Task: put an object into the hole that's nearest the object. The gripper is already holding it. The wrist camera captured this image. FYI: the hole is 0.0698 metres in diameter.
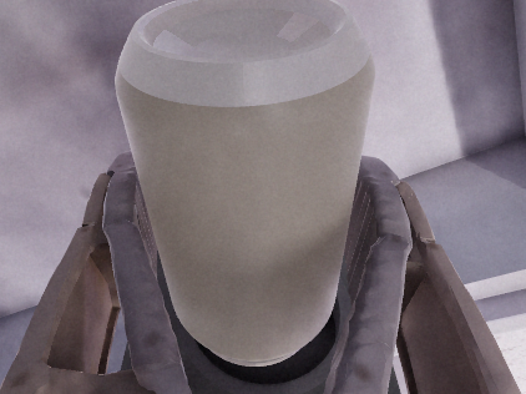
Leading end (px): (252, 302)
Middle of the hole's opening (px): (262, 302)
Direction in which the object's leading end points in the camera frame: [0.07, 0.80, 0.60]
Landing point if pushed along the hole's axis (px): (253, 317)

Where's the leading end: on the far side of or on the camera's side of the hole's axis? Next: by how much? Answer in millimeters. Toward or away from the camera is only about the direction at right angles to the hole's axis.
7 mm to the camera's side

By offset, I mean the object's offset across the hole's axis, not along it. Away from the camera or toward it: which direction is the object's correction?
Away from the camera.

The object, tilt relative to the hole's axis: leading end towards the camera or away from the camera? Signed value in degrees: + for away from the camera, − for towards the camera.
-1.6

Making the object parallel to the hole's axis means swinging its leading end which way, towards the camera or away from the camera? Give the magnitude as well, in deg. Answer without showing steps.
1.6° away
